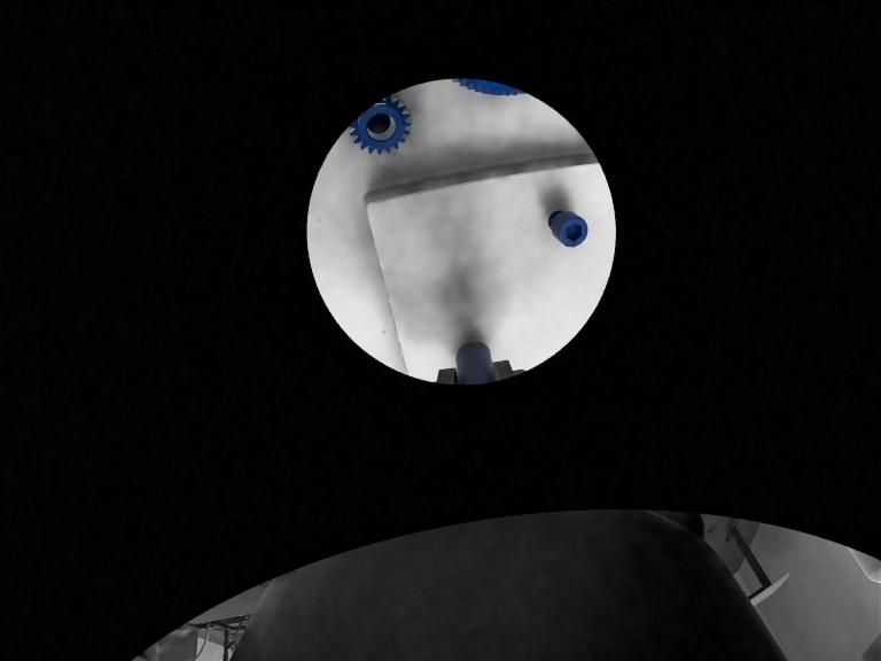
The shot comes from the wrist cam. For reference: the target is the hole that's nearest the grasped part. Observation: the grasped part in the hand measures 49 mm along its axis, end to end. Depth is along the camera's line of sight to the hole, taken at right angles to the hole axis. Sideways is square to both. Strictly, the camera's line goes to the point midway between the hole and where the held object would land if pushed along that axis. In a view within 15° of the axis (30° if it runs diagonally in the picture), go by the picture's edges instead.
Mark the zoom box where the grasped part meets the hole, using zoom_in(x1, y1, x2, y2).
zoom_in(410, 300, 530, 420)
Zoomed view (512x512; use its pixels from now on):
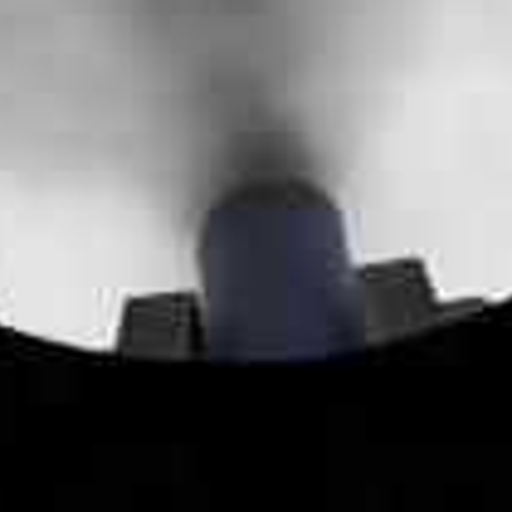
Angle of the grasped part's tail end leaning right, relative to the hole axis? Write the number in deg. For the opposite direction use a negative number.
-8
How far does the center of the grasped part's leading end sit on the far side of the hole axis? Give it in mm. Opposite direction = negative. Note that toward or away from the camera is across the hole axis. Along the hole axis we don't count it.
-2
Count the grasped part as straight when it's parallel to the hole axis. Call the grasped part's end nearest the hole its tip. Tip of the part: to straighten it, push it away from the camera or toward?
Toward
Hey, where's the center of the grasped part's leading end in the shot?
(271,244)
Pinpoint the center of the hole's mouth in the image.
(271,244)
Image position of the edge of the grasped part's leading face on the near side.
(247,182)
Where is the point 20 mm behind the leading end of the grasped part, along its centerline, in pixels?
(283,348)
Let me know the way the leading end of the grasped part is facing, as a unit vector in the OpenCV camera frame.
[0.01, -0.45, 0.89]
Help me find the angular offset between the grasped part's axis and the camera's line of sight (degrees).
31 degrees
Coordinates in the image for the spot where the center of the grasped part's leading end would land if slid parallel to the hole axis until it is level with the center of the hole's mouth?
(265,230)
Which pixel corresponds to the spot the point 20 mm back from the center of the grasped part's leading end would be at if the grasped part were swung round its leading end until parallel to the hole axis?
(320,363)
